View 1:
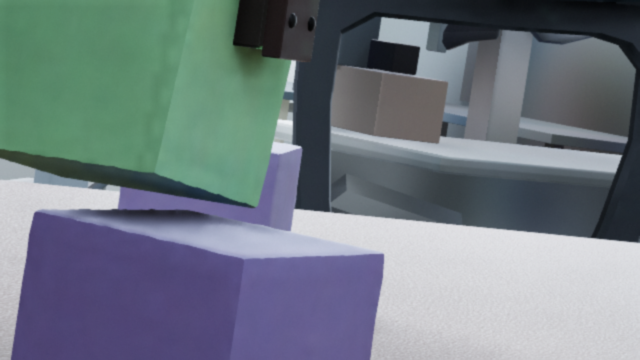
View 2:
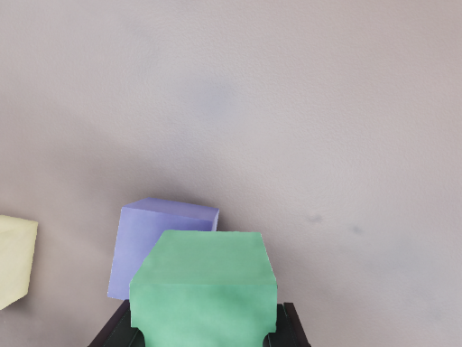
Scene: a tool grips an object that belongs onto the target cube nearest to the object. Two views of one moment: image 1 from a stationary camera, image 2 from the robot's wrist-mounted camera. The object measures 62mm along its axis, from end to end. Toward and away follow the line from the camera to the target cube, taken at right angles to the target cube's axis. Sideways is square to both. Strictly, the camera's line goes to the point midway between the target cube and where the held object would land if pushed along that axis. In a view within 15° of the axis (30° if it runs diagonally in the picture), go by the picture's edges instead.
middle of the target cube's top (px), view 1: [212, 230]
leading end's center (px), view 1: [104, 177]
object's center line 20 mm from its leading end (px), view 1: [120, 95]
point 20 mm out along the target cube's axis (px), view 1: [225, 144]
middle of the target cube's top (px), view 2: [159, 259]
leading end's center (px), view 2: [212, 276]
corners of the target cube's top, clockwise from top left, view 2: [121, 204], [214, 221], [198, 314], [106, 297]
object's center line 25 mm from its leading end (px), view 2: [209, 299]
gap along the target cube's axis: 6.7 mm
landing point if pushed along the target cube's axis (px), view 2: [213, 272]
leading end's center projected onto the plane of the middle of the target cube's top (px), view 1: [100, 204]
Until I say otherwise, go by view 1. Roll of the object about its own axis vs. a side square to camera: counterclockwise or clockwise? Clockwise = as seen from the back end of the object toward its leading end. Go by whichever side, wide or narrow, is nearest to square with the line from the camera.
clockwise
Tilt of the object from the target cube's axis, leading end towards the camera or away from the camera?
towards
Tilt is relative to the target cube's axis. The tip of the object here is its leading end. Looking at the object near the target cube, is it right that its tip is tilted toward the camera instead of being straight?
Yes
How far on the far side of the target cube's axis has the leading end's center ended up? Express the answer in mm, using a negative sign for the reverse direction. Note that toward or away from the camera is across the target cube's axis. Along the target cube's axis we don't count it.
+22.0
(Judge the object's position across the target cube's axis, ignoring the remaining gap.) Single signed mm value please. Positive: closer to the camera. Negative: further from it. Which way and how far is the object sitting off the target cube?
-22.0
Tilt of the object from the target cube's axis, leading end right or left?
left
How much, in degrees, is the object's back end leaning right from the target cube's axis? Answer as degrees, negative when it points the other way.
+2.9
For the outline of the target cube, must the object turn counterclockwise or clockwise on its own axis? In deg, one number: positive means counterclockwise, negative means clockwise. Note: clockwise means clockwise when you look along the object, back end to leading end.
-9.0
